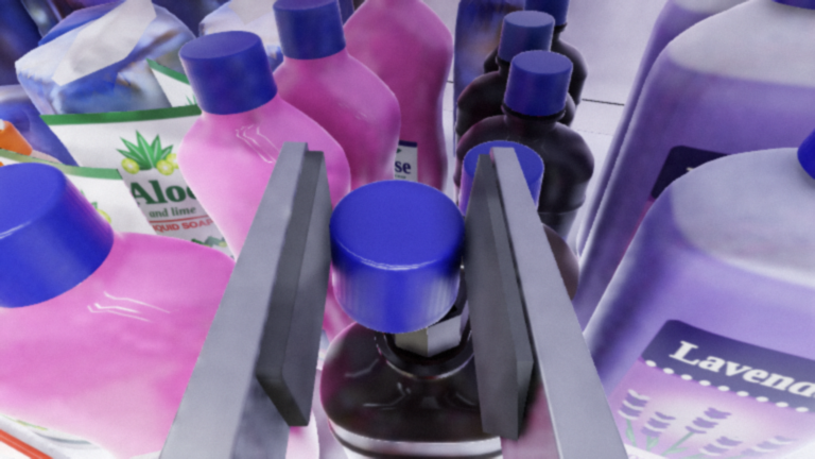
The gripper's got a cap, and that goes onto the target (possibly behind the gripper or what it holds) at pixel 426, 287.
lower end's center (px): (396, 279)
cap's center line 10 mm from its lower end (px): (397, 249)
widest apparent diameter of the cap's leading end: 125 px
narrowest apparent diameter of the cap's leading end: 97 px
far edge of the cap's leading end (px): (395, 236)
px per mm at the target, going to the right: 3.9
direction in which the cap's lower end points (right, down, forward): [-0.04, 0.73, 0.68]
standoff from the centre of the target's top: 10.4 mm
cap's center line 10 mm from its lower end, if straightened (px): (393, 250)
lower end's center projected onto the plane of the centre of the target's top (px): (398, 306)
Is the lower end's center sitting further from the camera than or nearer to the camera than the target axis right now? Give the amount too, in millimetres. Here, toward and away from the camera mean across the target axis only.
5.3 mm nearer
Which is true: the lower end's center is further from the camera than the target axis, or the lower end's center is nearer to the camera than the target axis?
nearer
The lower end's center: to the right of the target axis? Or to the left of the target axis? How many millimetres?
7.1 mm left
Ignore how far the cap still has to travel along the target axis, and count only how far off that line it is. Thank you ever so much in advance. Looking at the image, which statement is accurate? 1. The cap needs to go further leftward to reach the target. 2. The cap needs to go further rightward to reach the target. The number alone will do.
2
